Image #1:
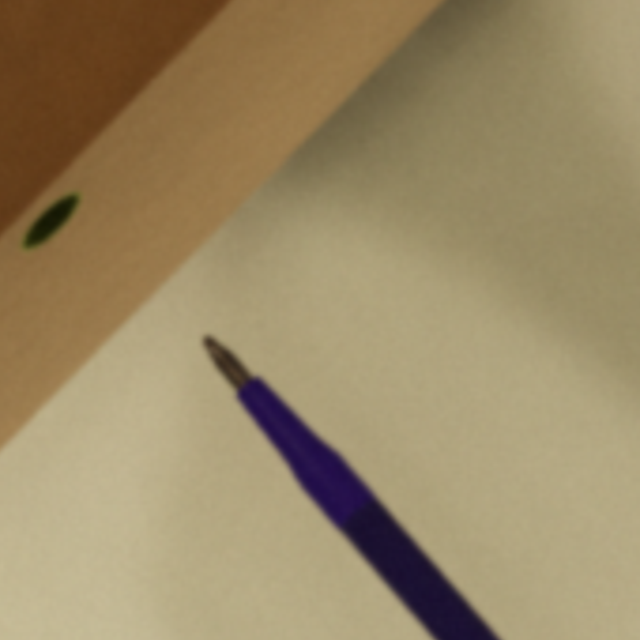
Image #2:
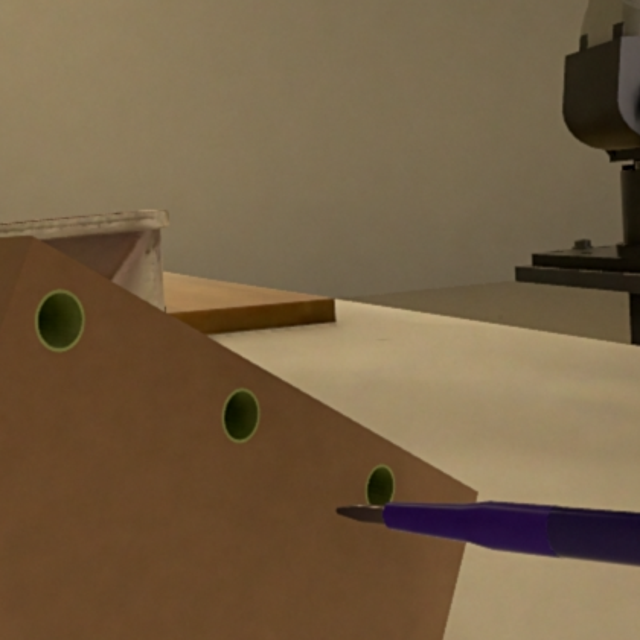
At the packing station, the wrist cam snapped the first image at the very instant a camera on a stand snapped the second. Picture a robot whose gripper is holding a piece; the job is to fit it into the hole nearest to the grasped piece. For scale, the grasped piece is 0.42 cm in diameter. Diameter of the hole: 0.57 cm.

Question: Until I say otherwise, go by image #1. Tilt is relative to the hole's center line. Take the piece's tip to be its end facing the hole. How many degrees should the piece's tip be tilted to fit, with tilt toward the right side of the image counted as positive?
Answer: -3.6°
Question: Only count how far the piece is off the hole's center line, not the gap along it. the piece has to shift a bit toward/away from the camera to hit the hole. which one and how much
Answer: toward, 7.4 mm
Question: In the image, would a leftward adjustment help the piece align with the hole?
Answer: Yes
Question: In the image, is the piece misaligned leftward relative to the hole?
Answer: No
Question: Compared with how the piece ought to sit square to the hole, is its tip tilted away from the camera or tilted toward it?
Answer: Away from the camera
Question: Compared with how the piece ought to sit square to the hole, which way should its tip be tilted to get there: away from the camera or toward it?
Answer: Toward it
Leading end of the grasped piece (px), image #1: (205, 338)
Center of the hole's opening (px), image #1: (51, 221)
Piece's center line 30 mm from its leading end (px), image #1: (443, 612)
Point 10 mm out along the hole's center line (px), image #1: (142, 314)
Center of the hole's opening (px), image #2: (241, 415)
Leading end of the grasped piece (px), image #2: (338, 510)
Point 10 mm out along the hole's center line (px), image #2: (319, 429)
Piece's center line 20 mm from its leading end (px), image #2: (567, 532)
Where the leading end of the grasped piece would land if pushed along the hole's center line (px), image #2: (231, 482)
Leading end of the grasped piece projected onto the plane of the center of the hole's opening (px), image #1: (90, 221)
